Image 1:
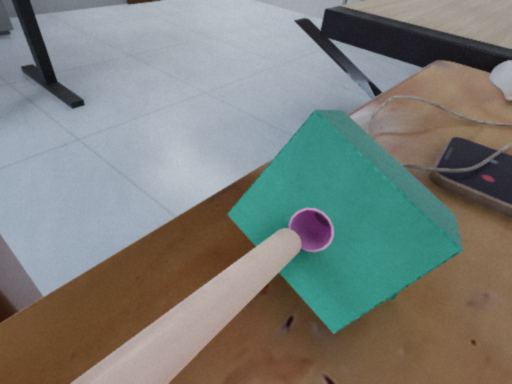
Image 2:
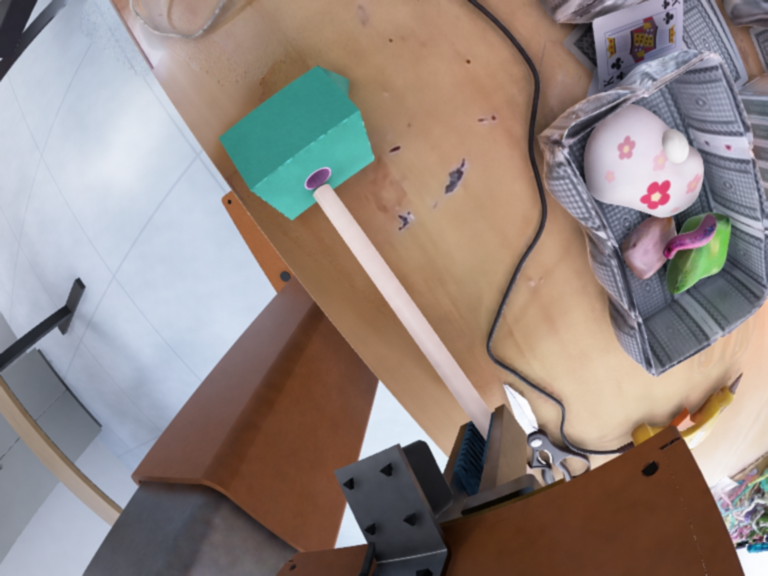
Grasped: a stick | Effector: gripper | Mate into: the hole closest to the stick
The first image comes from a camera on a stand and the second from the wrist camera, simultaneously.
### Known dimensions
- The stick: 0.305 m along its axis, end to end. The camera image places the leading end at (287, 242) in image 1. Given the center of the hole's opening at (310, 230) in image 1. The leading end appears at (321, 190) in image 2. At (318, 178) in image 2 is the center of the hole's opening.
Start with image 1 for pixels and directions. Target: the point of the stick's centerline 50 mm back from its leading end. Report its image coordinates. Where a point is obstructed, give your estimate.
(204, 314)
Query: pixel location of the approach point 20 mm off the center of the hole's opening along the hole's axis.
(289, 251)
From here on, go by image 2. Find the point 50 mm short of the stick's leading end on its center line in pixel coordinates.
(373, 262)
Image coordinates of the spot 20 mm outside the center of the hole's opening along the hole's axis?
(338, 206)
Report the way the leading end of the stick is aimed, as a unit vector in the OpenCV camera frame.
[-0.57, -0.81, 0.14]
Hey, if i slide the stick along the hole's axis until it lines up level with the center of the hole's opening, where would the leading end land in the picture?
(318, 186)
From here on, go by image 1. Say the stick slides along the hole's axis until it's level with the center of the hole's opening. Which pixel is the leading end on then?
(290, 239)
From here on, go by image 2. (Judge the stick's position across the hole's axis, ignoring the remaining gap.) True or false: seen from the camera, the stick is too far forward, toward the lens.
False
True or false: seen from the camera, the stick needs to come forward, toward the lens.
True
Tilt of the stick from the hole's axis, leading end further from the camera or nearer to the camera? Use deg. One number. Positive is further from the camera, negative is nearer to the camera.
1
